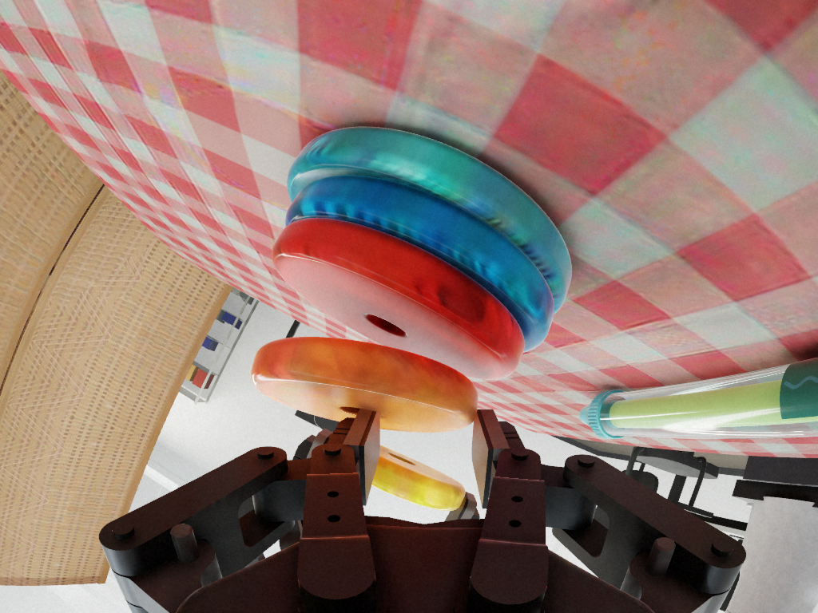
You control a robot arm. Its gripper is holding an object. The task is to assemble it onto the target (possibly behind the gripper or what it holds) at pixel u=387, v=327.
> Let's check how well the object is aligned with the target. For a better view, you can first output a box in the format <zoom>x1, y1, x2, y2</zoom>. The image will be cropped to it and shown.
<zoom>190, 80, 610, 500</zoom>
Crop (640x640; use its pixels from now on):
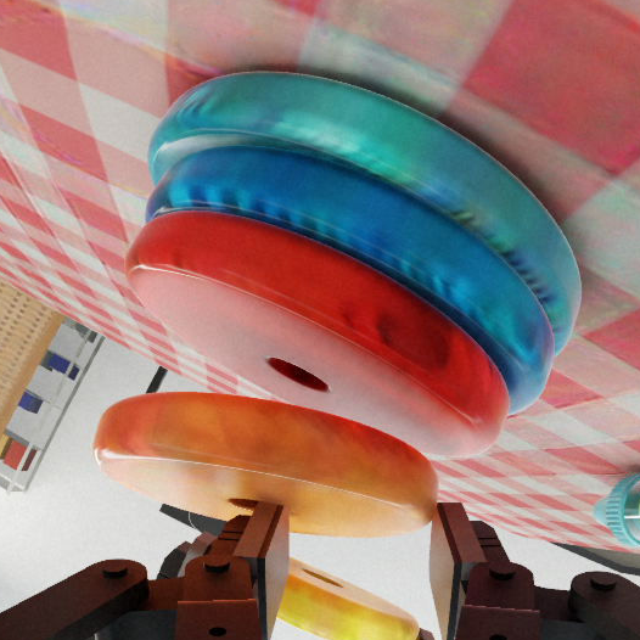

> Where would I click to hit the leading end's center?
(269, 451)

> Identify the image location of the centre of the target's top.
(300, 378)

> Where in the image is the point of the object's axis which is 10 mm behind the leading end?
(262, 488)

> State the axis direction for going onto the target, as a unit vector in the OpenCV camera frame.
[0.42, -0.87, 0.26]

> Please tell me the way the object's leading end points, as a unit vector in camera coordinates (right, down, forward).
[0.14, -0.89, 0.42]

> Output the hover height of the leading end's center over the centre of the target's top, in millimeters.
18.2

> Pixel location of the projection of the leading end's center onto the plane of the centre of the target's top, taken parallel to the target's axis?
(299, 389)

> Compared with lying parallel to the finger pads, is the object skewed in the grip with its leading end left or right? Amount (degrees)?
5.8° right

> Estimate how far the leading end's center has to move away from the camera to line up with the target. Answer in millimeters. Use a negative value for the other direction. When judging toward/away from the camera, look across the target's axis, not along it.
-13.9

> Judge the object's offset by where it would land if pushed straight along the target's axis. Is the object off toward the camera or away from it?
away

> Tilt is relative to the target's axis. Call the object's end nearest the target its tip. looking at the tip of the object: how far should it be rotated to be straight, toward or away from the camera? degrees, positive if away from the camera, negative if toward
-11.2°

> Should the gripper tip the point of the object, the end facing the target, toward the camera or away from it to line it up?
Toward the camera
